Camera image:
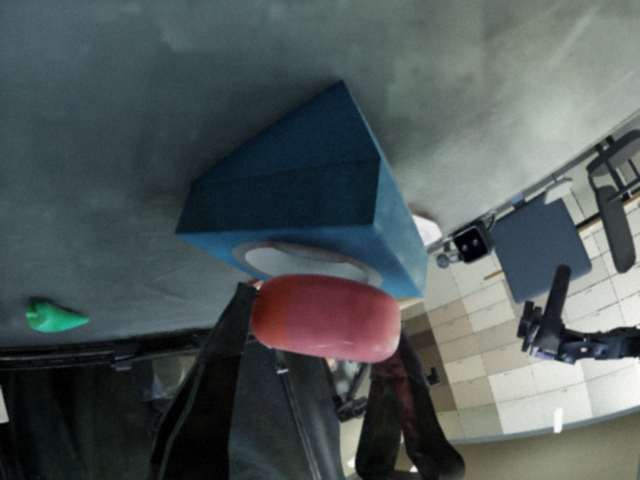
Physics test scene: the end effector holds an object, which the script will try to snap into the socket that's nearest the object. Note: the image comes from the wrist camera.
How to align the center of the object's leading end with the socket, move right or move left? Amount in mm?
left, 12.5 mm

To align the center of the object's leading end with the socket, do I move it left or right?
left

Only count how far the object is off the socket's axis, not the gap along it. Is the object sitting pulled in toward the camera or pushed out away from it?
Pulled in toward the camera, 30.8 mm.

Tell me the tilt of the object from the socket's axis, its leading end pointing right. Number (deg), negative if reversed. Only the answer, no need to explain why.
-1

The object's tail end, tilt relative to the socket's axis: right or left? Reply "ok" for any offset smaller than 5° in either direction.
ok

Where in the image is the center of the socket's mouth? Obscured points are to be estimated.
(306, 271)

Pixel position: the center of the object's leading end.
(330, 290)

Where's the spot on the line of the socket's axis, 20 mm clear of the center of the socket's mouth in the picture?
(298, 309)

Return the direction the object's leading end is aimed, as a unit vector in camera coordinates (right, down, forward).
[0.16, -0.92, 0.37]

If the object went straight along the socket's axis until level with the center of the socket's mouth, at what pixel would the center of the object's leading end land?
(336, 257)

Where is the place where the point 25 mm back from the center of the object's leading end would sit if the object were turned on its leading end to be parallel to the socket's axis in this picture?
(319, 351)

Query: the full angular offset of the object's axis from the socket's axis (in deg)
1°
